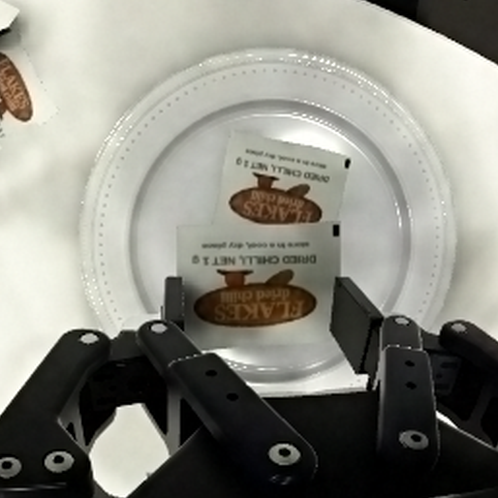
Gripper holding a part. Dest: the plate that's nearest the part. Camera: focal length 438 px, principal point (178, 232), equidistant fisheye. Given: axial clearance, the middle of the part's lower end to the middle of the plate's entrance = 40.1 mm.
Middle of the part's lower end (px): (259, 286)
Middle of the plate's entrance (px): (275, 249)
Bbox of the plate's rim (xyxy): [92, 61, 446, 415]
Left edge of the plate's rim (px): (90, 246)
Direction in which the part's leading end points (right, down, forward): [-0.01, -0.05, 1.00]
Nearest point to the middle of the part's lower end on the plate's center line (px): (286, 266)
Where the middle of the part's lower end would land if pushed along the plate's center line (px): (253, 265)

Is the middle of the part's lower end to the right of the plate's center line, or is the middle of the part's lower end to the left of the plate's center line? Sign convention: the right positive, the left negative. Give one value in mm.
-10.0

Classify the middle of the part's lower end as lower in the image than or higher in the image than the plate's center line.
Lower

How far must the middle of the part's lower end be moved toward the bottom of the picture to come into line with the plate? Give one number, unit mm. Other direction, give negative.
-7.7

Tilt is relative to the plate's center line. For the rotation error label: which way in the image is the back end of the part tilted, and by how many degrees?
Right, 7°

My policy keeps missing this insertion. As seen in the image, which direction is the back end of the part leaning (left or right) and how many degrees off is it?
Right, 7 degrees
